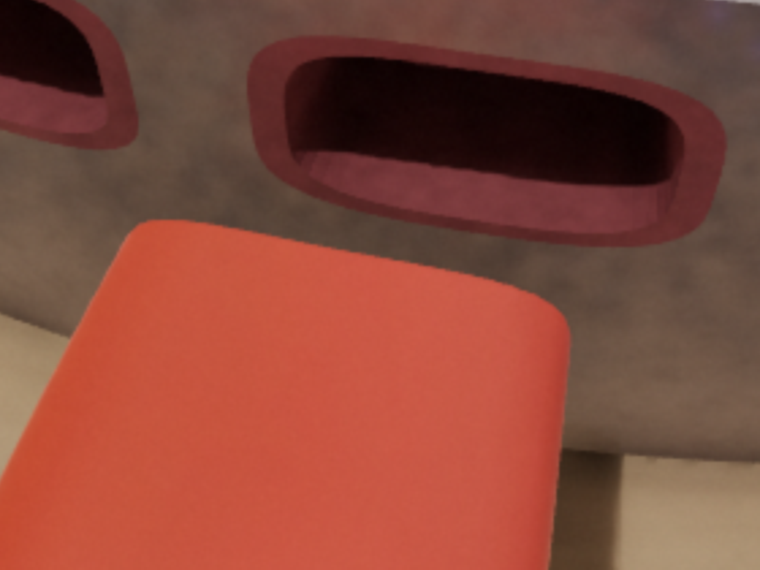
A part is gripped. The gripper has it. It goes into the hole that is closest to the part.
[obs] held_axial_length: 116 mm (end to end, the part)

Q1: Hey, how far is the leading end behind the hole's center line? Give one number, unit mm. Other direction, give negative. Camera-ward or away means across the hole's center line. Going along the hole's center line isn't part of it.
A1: 5.0

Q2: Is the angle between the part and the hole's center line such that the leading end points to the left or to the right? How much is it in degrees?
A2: 1 degree left

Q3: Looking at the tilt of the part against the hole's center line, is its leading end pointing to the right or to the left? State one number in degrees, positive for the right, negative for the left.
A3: -1

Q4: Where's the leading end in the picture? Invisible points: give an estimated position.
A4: [340, 316]

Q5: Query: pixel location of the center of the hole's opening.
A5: [478, 151]

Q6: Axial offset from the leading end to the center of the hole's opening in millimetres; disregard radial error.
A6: 20.6 mm

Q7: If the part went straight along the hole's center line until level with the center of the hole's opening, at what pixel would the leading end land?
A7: [392, 162]
